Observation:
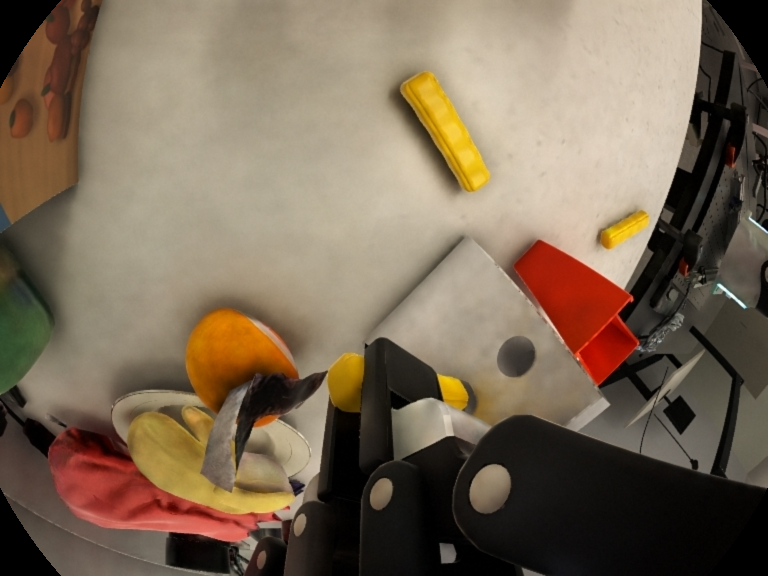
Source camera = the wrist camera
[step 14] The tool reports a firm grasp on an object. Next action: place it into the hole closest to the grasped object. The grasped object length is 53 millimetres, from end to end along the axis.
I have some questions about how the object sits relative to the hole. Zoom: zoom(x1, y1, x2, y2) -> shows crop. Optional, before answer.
zoom(400, 350, 500, 450)
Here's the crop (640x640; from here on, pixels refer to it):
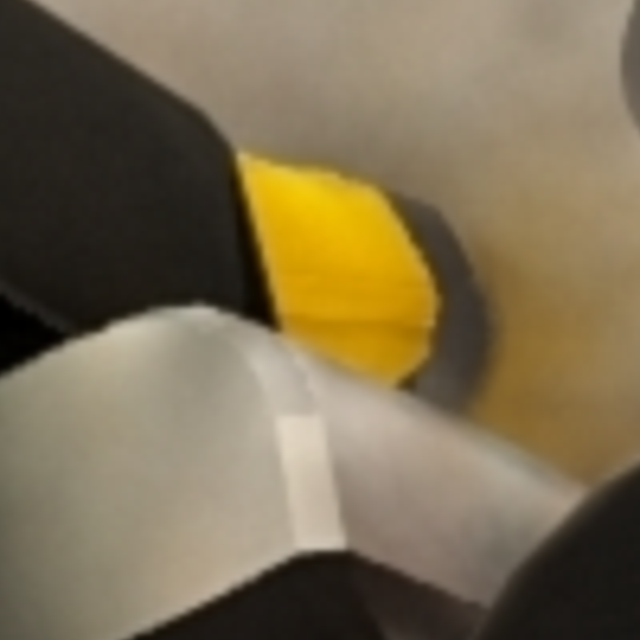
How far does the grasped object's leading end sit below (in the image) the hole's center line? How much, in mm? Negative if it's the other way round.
-1.3
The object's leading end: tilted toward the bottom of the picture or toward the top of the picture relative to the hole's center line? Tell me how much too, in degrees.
up, 5°
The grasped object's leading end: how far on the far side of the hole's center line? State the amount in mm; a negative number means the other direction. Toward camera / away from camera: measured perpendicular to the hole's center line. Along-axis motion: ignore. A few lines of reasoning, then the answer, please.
Leading end at [344, 300], hole at [370, 332]
Gap along the axis ≈ 1.1 mm
Pushed straight in, it lands at [355, 304]
Its miss has a component of 23.3 px further from the camera
Scale that way ≈ 13.75 px/mm
Offset = 23.3 / 13.75 = 1.7 mm
=> 1.7
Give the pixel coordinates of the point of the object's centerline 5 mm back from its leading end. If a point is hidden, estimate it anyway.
[299, 295]
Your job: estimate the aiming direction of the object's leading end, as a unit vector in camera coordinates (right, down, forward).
[0.69, 0.34, 0.64]
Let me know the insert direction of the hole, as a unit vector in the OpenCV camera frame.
[0.73, 0.43, 0.53]
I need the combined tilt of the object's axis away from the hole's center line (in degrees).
9°
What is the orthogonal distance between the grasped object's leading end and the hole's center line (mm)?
2.1 mm
